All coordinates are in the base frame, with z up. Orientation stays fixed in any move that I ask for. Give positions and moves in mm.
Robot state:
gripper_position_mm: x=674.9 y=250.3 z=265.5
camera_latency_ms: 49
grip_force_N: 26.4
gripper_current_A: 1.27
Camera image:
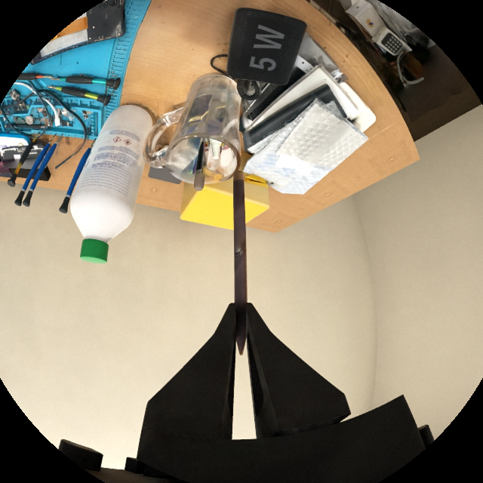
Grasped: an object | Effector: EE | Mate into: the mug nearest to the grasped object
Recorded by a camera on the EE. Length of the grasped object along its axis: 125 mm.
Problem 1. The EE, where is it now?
x=674.9 y=250.3 z=265.5

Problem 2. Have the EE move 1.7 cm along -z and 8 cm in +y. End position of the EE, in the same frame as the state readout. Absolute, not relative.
x=674.9 y=330.3 z=248.5
